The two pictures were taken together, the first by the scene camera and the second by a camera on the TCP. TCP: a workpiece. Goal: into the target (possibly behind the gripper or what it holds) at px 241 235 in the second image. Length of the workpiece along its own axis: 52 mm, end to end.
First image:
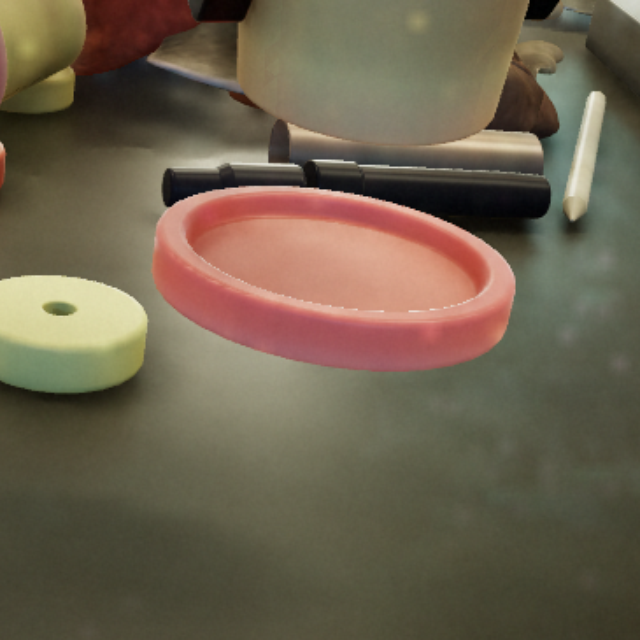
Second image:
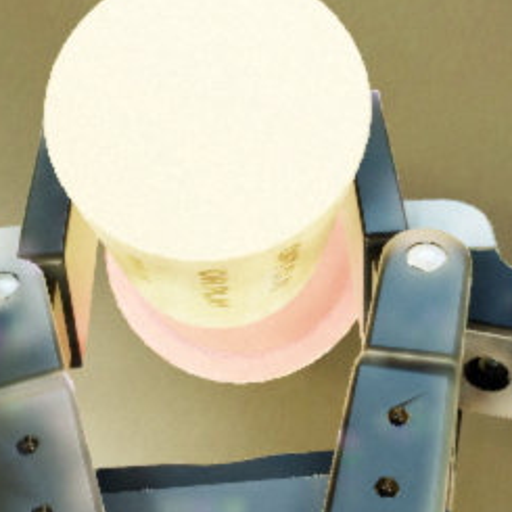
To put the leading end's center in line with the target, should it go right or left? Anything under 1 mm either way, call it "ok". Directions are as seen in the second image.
right
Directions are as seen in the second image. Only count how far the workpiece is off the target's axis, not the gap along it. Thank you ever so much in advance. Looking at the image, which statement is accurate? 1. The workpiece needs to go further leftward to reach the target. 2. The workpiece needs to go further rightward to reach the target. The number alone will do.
2
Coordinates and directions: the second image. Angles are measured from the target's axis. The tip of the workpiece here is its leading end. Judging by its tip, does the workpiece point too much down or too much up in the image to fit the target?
down
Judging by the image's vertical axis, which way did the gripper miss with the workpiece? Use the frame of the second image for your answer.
Down
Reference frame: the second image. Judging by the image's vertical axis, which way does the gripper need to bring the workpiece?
Up
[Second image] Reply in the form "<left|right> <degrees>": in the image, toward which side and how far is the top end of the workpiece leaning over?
right 4.0
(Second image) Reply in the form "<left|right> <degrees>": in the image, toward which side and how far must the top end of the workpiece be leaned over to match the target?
left 4.0
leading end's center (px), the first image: [366, 92]
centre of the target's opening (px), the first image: [337, 246]
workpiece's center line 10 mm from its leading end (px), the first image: [376, 25]
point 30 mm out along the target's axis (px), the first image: [371, 47]
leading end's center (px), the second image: [221, 223]
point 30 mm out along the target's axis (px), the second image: [225, 201]
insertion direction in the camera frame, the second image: [0.03, 0.40, 0.92]
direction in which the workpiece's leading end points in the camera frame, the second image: [-0.04, 0.51, 0.86]
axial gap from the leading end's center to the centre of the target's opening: 2.30 cm
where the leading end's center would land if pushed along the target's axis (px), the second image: [234, 247]
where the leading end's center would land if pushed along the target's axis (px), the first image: [340, 240]
